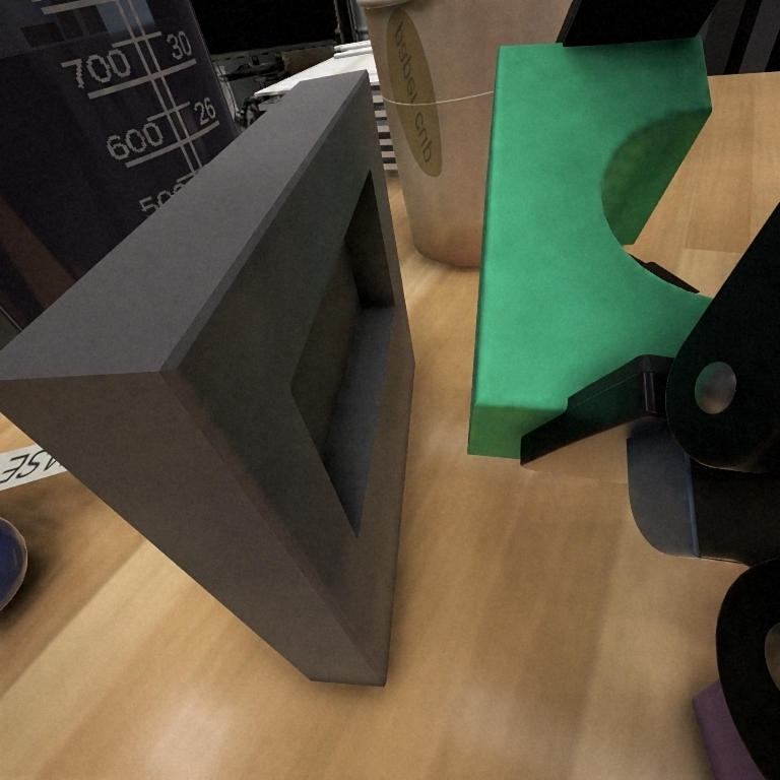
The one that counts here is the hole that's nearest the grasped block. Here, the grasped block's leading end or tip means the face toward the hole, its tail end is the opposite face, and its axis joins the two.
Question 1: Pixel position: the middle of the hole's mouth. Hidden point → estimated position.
(364, 329)
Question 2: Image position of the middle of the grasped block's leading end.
(481, 261)
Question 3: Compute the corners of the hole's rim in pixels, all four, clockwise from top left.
(370, 167), (395, 305), (357, 541), (288, 387)
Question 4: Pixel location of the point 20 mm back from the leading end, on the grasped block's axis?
(584, 263)
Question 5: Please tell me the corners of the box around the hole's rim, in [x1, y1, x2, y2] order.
[288, 167, 395, 541]
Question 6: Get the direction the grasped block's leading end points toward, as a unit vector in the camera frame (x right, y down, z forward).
[-0.98, -0.07, 0.17]
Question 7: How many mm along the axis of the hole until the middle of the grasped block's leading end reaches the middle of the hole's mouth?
25.7 mm
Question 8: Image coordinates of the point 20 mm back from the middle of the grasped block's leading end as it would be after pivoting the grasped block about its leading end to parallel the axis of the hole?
(585, 251)
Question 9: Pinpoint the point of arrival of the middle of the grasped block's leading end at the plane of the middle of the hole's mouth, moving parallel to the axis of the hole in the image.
(360, 272)
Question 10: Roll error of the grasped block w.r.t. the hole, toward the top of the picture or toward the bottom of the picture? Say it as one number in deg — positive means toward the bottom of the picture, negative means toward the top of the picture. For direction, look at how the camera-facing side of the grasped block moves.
25.0
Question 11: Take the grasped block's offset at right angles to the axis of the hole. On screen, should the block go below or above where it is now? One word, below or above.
below
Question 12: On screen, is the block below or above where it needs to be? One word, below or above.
above
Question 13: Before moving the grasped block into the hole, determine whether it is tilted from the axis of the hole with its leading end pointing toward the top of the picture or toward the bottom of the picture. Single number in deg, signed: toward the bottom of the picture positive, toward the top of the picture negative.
-6.6
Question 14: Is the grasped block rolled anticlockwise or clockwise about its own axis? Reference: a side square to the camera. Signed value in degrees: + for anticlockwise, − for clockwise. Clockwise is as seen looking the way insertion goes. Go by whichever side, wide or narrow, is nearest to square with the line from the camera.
-35.9
